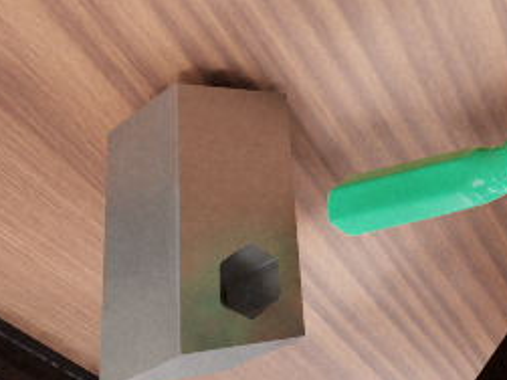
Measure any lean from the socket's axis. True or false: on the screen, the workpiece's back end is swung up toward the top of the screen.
False
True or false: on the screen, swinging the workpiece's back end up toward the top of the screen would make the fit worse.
False
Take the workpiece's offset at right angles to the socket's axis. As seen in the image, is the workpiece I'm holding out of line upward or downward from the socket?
upward
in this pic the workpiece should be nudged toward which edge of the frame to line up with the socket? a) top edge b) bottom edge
b
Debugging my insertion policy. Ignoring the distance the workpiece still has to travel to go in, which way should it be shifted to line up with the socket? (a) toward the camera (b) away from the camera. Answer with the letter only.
a
